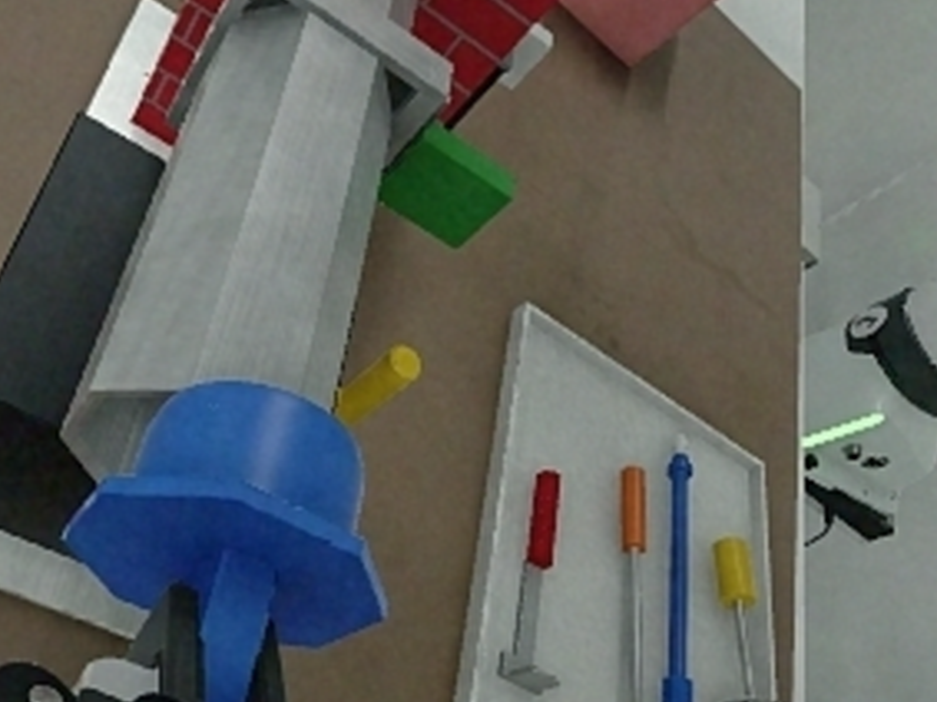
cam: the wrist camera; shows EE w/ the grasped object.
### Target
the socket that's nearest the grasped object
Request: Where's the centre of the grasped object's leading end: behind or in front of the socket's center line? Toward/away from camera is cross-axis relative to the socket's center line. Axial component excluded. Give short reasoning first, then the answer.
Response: Leading end at [258, 447], socket at [186, 466]
Gap along the axis ≈ 1.2 mm
Pushed straight in, it lands at [259, 443]
Its miss has a component of 42.6 px toward the viewer
Scale that way ≈ 2.26 px/mm
Offset = 42.6 / 2.26 = 18.8 mm
So: In front
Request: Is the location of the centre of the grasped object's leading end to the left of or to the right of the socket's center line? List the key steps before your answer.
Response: Leading end at [258, 447], socket at [186, 466]
Gap along the axis ≈ 1.2 mm
Pushed straight in, it lands at [259, 443]
Its miss has a component of 64.6 px to the right
Scale that way ≈ 4.36 px/mm
Offset = 64.6 / 4.36 = 14.8 mm
So: Right
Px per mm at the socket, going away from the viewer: 2.1
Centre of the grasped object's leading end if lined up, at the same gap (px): [184, 470]
